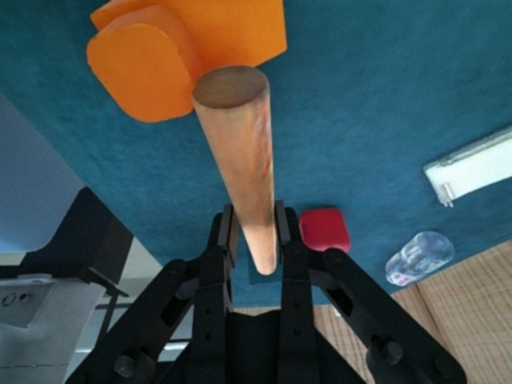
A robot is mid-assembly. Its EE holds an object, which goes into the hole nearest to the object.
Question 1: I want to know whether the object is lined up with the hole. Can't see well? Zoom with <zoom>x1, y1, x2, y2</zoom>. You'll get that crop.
<zoom>230, 210, 330, 310</zoom>
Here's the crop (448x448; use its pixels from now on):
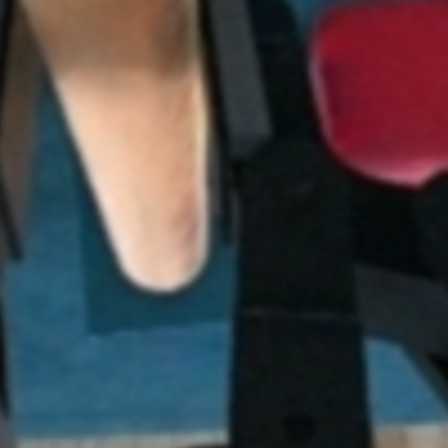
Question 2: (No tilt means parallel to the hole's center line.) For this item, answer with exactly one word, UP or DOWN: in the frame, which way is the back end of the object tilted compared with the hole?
UP
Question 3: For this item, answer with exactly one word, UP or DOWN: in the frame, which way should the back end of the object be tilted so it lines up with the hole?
DOWN
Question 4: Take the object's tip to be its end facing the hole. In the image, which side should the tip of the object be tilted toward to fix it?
Left
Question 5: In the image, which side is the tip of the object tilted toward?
Right
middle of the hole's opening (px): (159, 236)
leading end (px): (161, 243)
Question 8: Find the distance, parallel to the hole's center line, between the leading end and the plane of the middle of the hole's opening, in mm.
Unclear when looking along the axis: roughly 1 to 33 mm. A side view would help.
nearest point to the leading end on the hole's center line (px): (158, 231)
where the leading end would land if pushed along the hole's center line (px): (162, 246)
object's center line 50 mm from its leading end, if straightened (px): (157, 228)
